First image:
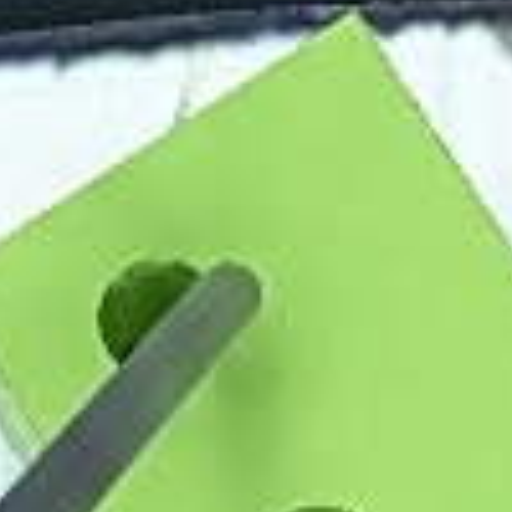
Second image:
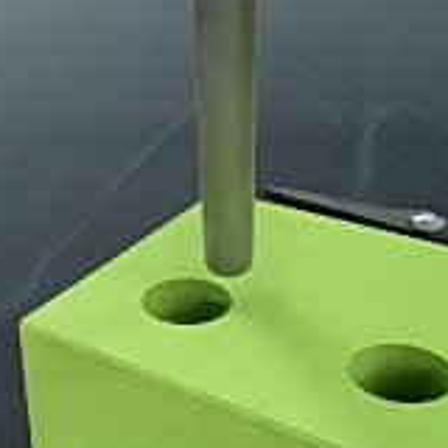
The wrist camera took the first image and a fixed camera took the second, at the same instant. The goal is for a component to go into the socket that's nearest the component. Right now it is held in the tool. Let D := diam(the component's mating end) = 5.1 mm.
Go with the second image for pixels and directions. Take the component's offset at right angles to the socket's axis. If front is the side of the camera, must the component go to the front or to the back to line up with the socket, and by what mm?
To the front, 3.1 mm.
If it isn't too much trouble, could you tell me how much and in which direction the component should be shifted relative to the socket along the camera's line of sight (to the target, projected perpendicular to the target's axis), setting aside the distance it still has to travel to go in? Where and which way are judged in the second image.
3.1 mm toward the camera
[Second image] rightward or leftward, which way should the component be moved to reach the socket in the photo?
leftward
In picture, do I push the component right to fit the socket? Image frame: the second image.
No
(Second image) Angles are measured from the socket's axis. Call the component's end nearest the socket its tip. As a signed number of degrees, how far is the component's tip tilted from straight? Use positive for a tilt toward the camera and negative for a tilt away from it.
-24°
